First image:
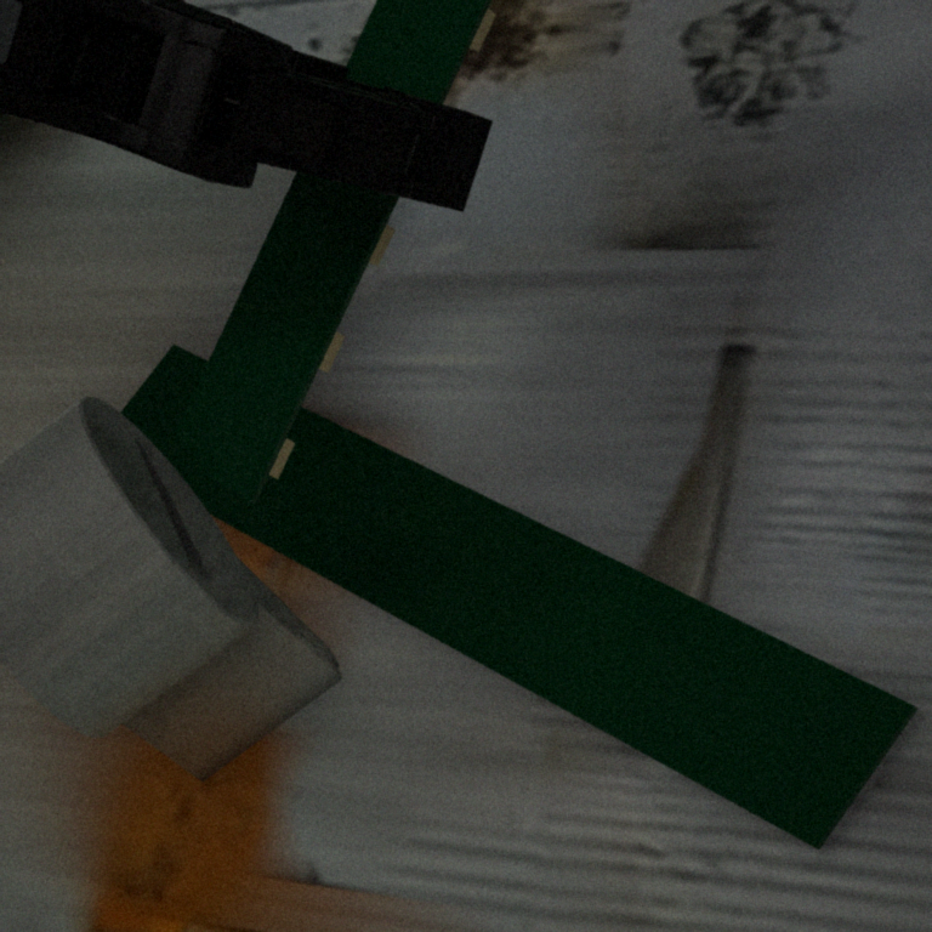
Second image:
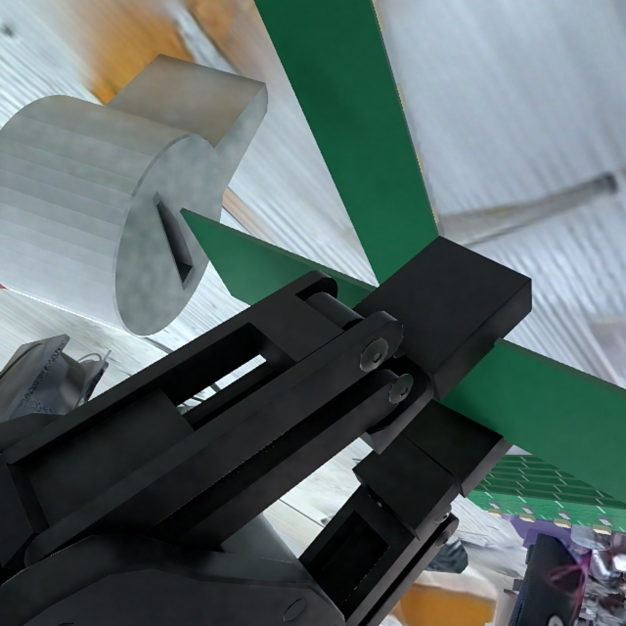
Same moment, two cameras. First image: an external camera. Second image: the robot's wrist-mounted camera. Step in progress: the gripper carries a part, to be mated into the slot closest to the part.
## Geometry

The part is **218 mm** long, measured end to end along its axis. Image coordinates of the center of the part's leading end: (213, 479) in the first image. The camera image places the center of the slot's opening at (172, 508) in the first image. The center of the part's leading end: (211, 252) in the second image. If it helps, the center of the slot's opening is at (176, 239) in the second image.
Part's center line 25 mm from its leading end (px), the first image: (269, 359)
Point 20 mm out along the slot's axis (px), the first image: (255, 446)
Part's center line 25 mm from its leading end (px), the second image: (277, 283)
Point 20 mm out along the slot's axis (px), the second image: (247, 263)
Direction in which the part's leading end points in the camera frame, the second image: [-0.72, -0.35, 0.60]
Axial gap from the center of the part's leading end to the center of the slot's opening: 10 mm
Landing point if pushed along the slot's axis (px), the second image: (176, 240)
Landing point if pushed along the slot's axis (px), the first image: (172, 510)

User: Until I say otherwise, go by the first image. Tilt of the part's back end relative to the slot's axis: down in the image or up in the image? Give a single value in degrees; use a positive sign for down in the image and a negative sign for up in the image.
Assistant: -28

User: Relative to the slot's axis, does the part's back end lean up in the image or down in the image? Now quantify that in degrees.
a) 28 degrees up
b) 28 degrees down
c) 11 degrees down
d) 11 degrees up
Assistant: a

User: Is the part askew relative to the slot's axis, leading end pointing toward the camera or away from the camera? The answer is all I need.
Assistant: Toward

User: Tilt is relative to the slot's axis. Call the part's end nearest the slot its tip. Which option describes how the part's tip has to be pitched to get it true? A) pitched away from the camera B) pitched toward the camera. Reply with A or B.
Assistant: A

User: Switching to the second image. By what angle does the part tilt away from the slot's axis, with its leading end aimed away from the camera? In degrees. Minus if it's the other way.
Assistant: 28

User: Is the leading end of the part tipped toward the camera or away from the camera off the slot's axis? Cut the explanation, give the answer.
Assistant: Away
